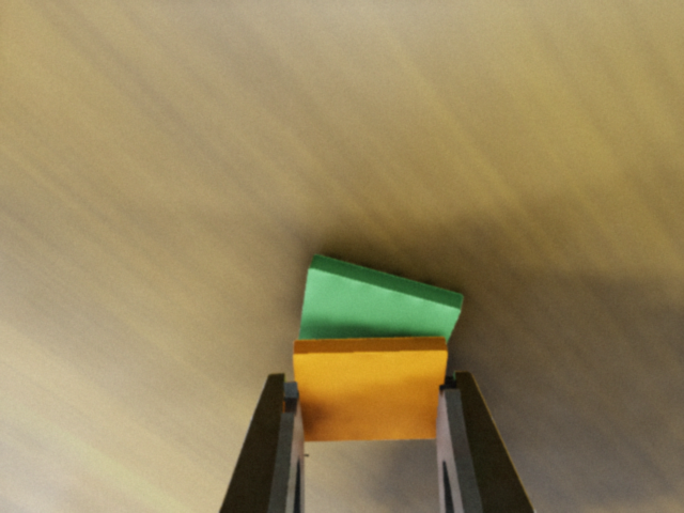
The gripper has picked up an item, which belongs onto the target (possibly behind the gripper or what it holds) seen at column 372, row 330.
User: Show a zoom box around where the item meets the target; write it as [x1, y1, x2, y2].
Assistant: [230, 243, 500, 513]
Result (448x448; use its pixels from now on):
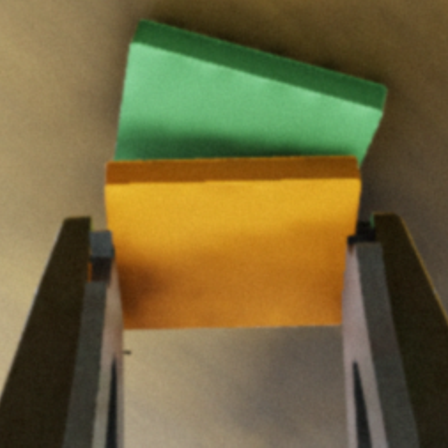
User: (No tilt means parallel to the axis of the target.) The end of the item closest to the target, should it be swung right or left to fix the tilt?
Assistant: It should be swung right.
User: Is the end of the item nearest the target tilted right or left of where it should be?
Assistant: left
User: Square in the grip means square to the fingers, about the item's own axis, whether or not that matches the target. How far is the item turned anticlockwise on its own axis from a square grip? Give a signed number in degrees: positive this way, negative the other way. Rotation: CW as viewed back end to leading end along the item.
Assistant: -2
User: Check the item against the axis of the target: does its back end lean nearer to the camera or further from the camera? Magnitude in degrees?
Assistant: 10° nearer
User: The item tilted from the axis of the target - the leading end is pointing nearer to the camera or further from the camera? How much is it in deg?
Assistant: 10° further
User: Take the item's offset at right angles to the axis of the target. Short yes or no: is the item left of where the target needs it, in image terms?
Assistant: No
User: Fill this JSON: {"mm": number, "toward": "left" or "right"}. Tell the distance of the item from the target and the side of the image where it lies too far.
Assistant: {"mm": 2, "toward": "right"}
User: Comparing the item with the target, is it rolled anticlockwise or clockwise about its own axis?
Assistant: Anticlockwise
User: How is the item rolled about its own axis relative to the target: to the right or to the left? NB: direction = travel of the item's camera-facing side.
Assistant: Left
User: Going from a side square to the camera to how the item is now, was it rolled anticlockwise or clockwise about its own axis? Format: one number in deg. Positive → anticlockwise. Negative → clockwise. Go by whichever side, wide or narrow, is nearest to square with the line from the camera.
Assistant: -3
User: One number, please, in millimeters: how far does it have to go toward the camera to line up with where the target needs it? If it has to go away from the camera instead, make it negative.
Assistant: +8 mm
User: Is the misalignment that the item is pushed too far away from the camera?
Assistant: Yes
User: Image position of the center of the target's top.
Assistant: [237, 145]
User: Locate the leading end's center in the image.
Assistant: [229, 234]
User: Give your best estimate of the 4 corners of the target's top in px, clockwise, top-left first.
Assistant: [128, 42], [384, 113], [331, 235], [110, 172]
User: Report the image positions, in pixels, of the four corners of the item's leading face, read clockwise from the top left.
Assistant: [104, 160], [358, 154], [340, 300], [115, 305]
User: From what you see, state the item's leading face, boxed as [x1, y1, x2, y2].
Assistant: [104, 154, 358, 305]
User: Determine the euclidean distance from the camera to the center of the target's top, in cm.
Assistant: 13.8 cm
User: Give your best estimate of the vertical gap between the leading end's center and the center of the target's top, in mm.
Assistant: 6
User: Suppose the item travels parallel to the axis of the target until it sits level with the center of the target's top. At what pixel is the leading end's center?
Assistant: [241, 188]
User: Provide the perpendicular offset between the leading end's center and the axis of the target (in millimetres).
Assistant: 8
